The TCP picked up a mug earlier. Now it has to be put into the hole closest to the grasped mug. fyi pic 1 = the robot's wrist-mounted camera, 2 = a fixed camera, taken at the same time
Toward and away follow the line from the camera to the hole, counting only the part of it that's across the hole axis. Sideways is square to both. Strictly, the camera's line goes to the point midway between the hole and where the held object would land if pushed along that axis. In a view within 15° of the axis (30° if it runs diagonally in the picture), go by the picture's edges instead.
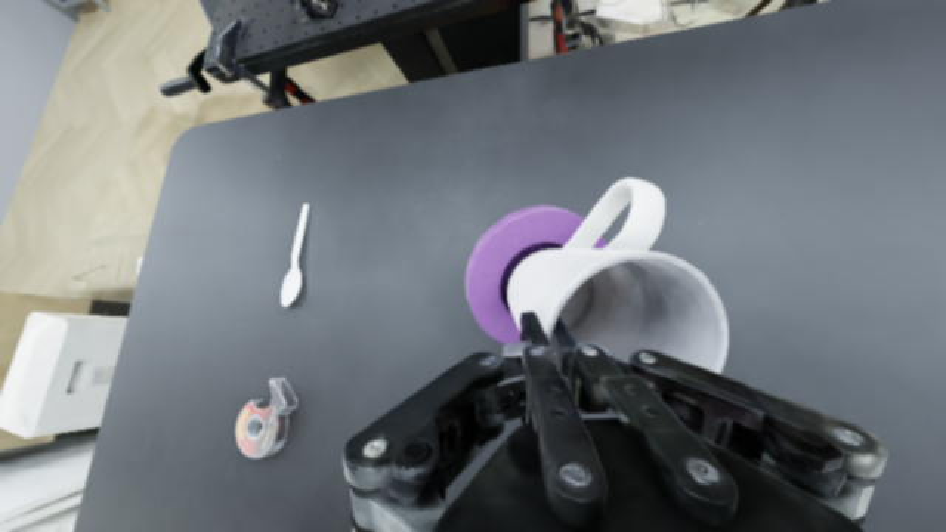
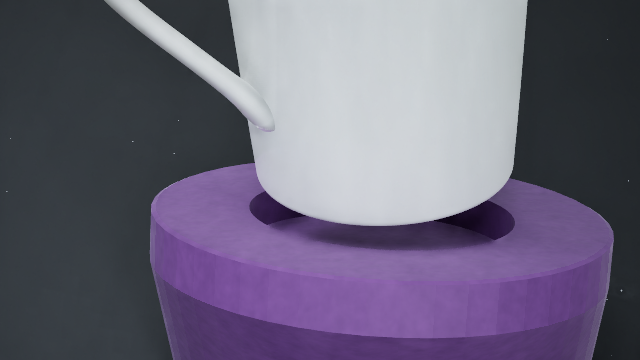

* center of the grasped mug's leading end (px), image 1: (550, 292)
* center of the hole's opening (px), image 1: (542, 284)
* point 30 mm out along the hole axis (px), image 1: (556, 299)
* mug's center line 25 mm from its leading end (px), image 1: (560, 299)
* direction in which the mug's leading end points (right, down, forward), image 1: [-0.08, -0.12, 0.99]
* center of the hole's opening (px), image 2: (381, 212)
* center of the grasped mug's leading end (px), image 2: (384, 165)
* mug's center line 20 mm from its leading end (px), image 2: (382, 98)
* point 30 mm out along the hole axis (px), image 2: (388, 103)
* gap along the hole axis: 12.0 mm
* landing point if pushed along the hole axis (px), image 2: (381, 208)
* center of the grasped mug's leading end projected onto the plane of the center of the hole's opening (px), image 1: (544, 286)

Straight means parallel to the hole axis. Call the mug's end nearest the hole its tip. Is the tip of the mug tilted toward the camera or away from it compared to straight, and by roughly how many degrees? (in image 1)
Away from the camera, 13.6°

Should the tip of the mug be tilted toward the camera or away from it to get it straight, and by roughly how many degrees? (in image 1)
Toward the camera, 13.6°

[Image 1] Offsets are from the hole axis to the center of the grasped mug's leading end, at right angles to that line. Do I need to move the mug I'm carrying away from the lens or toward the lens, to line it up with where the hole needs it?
I need to move it toward the lens.

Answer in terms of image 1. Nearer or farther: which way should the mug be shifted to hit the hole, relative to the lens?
Nearer

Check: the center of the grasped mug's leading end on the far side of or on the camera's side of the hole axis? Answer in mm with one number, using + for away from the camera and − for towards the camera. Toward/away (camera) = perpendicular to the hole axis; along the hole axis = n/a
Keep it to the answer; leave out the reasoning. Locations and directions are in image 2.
+3.3

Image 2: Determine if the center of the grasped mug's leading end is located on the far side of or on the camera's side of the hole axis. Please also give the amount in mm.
3.3 mm to the far side
